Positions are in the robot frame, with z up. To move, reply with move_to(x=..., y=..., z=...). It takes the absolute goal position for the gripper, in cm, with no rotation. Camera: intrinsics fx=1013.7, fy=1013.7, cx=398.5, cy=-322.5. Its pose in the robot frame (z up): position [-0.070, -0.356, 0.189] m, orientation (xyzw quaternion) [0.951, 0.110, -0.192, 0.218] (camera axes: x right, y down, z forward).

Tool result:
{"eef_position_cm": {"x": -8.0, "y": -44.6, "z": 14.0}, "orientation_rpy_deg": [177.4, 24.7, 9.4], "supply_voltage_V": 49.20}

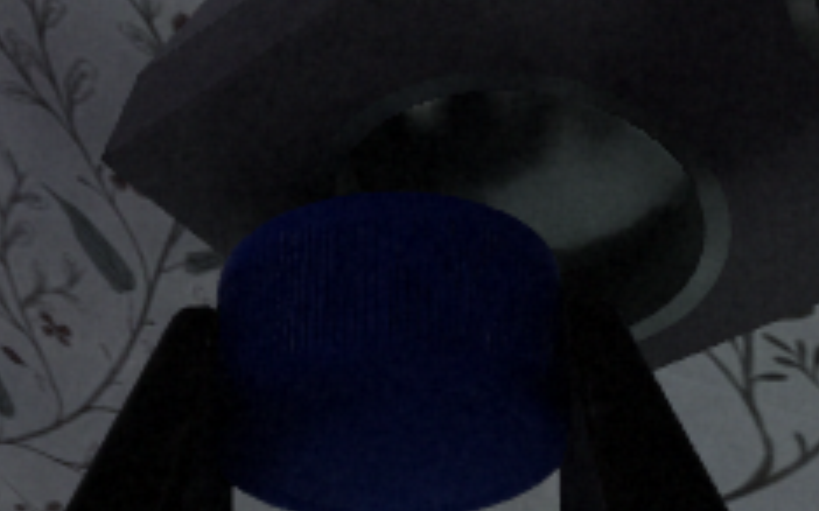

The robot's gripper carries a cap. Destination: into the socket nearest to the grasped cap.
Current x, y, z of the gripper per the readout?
{"x": -8.0, "y": -44.6, "z": 14.0}

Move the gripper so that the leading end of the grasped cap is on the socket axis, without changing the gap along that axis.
move_to(x=-7.0, y=-44.4, z=13.7)
